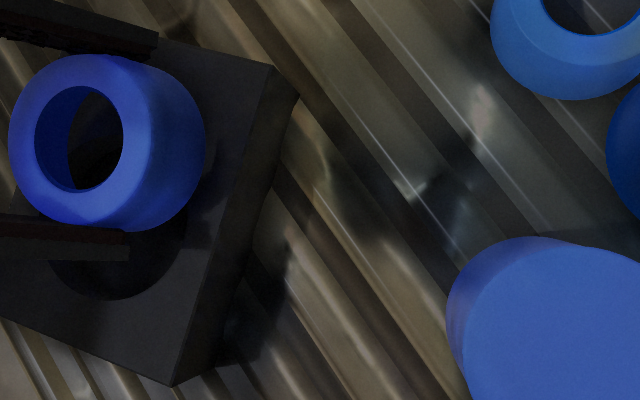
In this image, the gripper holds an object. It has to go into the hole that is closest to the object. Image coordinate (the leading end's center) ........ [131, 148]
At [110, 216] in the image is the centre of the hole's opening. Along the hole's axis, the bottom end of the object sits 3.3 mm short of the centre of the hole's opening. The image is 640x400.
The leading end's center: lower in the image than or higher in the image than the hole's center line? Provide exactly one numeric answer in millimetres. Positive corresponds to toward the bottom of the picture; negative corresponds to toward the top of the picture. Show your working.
Leading end at [131, 148], hole at [110, 216]
Gap along the axis ≈ 3.3 mm
Pushed straight in, it lands at [138, 150]
Its miss has a component of 70.3 px toward the top of the picture
Scale that way ≈ 3.7 px/mm
Offset = 70.3 / 3.7 = 19.0 mm
So: -19.0
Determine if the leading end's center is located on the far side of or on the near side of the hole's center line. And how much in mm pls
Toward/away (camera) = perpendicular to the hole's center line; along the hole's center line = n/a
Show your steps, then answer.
Leading end at [131, 148], hole at [110, 216]
Gap along the axis ≈ 3.3 mm
Pushed straight in, it lands at [138, 150]
Its miss has a component of 10.9 px to the near side
Scale that way ≈ 3.28 px/mm
Offset = 10.9 / 3.28 = 3.3 mm
So: near side, 3.3 mm
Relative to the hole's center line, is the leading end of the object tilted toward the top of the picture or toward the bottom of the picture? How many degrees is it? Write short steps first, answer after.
Leading end at [131, 148]
20 mm back along its center line: [79, 139]
If it were straight, that would be at [83, 132]
The difference has a component of 8.3 px toward the bottom of the picture
At about 4.33 px/mm, that's 8.3 / 4.33 = 1.9 mm
Its back end leans asin(1.9 / 20) = 5° that way, so its leading end points toward the top of the picture
So: up, 5°
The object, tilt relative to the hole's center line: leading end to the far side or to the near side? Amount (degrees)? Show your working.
If it were straight, the object would be seen about 33° from end-on
It's seen about 35° from end-on
Its back end leans 35 - 33 = 2° to the far side, so its leading end points to the near side
So: near side, 2°
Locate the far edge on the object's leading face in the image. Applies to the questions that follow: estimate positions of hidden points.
[62, 133]
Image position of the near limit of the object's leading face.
[205, 163]
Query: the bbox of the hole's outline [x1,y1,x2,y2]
[38, 134, 187, 300]
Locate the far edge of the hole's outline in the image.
[41, 199]
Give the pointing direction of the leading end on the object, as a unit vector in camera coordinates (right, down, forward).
[0.27, 0.01, 0.96]
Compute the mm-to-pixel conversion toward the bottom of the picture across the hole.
3.7
